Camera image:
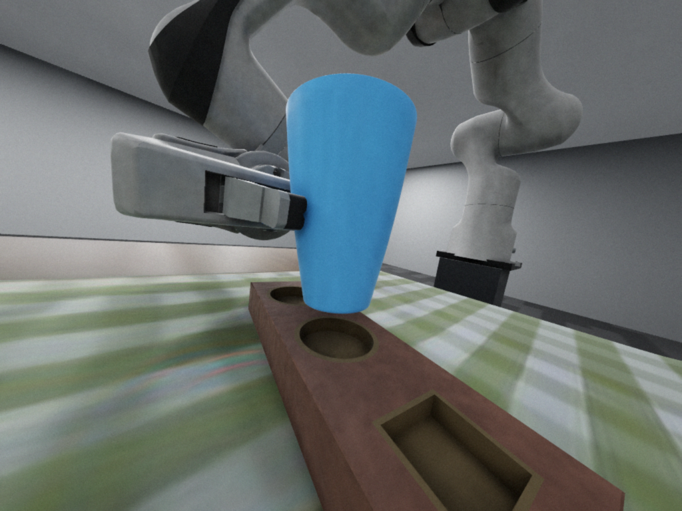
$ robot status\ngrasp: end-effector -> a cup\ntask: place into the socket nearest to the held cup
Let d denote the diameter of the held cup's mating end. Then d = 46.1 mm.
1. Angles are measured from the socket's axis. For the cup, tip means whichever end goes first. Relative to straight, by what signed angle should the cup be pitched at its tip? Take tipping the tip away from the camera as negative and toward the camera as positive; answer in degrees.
-3°

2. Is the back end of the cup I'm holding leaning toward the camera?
No.

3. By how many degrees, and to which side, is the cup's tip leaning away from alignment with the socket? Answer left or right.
4 degrees, right

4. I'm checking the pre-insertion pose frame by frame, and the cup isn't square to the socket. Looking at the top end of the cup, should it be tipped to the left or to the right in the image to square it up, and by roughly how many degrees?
To the right, about 4°

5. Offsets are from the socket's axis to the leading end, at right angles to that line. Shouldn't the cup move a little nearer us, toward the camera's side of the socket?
Yes

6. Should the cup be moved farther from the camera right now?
No

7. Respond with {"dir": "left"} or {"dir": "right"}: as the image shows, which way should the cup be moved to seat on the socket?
{"dir": "right"}

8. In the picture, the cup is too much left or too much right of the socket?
Too much left

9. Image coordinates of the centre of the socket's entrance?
[336, 334]

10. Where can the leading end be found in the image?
[336, 302]

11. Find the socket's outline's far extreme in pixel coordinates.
[338, 318]

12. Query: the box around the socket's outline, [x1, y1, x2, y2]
[299, 317, 373, 358]

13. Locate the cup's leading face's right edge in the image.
[369, 305]

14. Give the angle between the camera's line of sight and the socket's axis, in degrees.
61

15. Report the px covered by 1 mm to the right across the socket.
1.6

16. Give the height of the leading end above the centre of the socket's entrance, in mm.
19.3

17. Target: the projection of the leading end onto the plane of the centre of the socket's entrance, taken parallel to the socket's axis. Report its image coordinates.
[332, 330]
